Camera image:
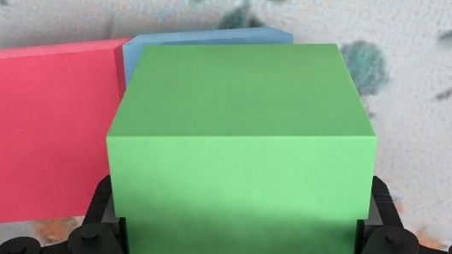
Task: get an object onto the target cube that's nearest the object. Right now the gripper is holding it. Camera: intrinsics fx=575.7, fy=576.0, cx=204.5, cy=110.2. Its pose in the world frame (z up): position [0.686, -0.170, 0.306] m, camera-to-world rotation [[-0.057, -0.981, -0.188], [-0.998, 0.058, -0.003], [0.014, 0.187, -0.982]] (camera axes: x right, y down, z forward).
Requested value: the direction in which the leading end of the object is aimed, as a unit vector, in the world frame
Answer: [0.27, -0.08, -0.96]
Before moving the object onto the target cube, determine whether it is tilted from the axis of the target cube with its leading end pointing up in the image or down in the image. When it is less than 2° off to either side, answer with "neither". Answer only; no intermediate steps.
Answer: up
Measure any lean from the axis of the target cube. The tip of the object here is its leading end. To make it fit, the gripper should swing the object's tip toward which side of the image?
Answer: Left
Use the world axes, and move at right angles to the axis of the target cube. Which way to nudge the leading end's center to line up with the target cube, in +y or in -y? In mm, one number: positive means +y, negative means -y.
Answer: 11
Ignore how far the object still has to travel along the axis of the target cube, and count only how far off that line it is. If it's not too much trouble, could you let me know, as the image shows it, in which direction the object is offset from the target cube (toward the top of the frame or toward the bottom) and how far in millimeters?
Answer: Toward the top of the frame, 1 mm
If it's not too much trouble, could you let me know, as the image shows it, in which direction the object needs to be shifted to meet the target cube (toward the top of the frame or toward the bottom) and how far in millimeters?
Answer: Toward the bottom of the frame, 1 mm
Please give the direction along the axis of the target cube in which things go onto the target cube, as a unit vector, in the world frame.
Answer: [0.00, 0.00, -1.00]
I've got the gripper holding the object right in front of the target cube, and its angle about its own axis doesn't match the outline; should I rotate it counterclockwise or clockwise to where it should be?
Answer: Rotate it 2° counterclockwise.
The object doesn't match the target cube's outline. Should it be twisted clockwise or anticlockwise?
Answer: anticlockwise
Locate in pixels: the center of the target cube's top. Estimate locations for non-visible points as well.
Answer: (212, 122)
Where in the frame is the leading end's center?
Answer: (239, 127)
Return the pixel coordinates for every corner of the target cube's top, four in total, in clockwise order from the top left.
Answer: (121, 43), (294, 33), (299, 197), (135, 207)
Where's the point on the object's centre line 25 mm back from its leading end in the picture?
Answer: (239, 160)
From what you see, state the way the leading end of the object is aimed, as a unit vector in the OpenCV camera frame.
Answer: [0.05, -0.45, 0.89]
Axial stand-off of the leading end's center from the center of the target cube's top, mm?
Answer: Can't tell exactly from nearly end-on: probably 6 to 31 mm. A look from the side would help.
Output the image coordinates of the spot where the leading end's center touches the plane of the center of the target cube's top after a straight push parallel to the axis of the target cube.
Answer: (237, 120)
